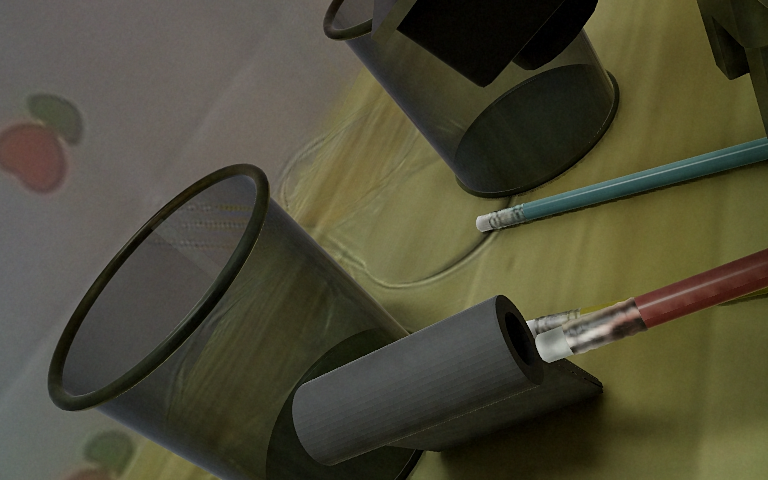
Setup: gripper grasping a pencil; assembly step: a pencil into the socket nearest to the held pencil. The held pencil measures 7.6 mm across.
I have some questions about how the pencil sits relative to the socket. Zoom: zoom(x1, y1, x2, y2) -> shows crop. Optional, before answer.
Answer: zoom(500, 250, 700, 450)
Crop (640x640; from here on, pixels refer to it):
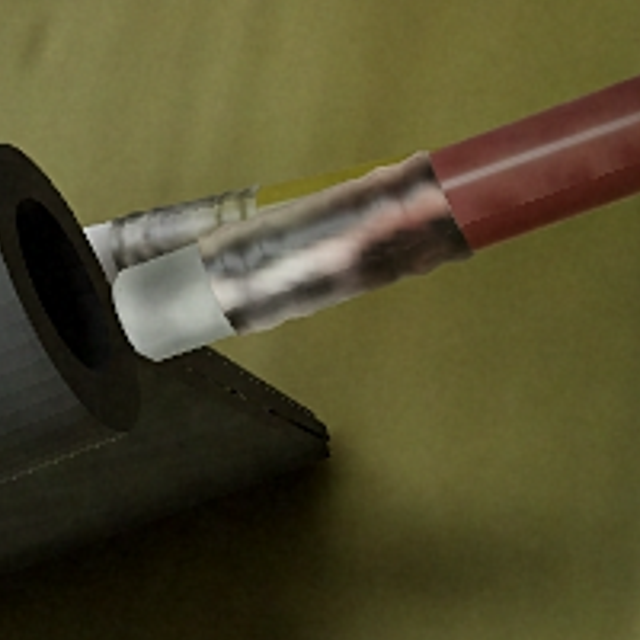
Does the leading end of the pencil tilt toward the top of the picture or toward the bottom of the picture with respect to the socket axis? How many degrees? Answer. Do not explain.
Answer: Up, 2 deg
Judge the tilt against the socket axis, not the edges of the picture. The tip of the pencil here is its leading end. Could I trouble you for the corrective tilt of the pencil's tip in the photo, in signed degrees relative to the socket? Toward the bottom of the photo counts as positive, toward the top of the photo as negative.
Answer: +2°
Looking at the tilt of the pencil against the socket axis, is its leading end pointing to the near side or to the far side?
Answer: Near side
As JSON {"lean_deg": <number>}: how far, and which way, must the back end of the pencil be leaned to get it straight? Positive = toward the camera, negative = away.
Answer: {"lean_deg": 3}
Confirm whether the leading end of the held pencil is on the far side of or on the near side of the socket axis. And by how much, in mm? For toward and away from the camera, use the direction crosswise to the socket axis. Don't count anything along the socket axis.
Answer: Far side, 1.6 mm
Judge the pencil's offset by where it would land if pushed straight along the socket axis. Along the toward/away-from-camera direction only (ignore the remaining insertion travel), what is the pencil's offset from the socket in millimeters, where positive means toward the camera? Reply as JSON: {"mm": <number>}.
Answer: {"mm": -1.6}
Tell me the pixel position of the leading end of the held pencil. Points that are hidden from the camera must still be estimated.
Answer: [128, 319]
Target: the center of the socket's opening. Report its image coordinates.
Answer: [64, 284]
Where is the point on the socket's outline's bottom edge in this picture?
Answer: [104, 373]
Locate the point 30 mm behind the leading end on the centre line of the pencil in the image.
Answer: [559, 163]
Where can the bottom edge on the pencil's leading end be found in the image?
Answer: [147, 365]
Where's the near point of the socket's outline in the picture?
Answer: [37, 293]
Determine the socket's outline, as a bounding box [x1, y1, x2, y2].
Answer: [16, 196, 110, 374]
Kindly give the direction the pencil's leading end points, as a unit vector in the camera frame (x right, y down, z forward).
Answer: [-0.84, 0.40, 0.36]
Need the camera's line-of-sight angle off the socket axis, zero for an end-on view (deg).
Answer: 73 deg
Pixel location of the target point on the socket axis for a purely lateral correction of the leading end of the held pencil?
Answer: [98, 269]
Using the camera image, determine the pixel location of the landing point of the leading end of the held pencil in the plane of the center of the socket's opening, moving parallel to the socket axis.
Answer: [94, 333]
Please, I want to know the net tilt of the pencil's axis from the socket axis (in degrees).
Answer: 4 deg
